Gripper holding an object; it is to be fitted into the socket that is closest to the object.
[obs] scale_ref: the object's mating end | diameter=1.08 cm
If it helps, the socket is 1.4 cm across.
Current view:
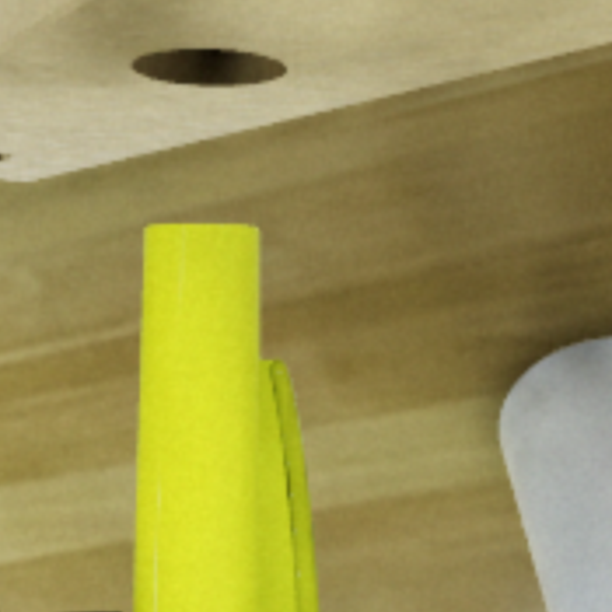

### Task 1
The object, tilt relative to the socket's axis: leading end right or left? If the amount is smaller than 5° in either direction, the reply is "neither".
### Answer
neither

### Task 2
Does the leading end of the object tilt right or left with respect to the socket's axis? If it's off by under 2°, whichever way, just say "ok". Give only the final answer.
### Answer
ok

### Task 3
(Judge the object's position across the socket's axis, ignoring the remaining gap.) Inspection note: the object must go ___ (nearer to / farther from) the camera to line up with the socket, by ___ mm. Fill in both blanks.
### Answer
Nearer to, 4.8 mm

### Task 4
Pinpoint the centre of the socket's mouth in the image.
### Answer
[209, 69]

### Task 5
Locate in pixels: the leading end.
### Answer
[202, 226]

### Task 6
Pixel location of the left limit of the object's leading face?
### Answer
[144, 226]

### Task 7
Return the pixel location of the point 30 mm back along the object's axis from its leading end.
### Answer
[200, 564]

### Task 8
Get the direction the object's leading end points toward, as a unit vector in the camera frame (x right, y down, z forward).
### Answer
[0.00, -0.99, 0.13]

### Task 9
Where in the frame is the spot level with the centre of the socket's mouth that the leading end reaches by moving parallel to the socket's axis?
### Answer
[206, 81]

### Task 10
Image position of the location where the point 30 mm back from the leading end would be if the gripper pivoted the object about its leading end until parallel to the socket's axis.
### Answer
[191, 565]
